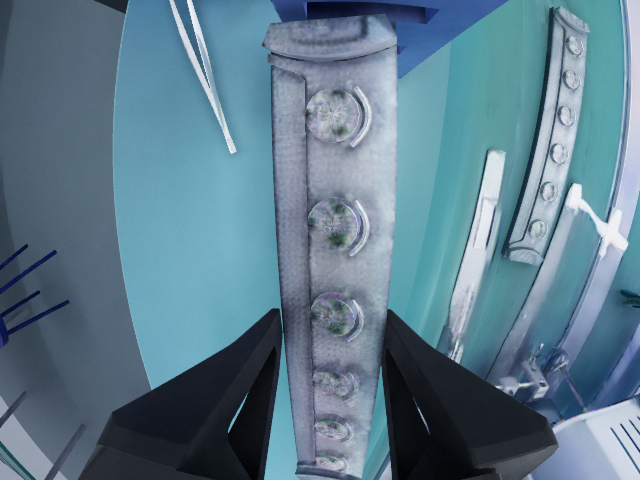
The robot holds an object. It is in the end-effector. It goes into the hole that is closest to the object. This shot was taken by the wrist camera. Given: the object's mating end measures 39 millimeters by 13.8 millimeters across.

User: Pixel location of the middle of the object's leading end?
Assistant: (330, 23)
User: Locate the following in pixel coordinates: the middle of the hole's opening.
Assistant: (370, 11)
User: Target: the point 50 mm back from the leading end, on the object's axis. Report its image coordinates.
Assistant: (332, 182)
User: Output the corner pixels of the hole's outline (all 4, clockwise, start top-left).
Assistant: (302, 2), (439, 9), (426, 24), (307, 19)
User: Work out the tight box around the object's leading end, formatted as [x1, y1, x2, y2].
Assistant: [268, 13, 395, 37]
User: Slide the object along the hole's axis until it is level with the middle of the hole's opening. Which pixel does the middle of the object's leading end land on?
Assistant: (330, 10)
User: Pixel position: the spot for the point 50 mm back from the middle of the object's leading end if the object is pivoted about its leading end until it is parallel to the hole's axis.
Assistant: (332, 181)
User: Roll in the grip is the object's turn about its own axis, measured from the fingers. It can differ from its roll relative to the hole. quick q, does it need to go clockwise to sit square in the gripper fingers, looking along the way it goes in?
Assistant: yes
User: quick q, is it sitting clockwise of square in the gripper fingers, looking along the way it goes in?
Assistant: no
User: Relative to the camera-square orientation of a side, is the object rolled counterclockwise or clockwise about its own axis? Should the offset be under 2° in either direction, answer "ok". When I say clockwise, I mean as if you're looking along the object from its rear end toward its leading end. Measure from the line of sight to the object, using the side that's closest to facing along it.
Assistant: Counterclockwise
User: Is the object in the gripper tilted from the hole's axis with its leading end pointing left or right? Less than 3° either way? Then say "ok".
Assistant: ok
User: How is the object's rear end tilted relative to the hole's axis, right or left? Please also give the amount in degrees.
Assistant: Right, 0.1°
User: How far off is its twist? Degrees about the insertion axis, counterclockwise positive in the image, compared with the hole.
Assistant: +11.2
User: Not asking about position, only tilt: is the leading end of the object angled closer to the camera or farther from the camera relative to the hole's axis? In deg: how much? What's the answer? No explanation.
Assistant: Farther, 0.9°
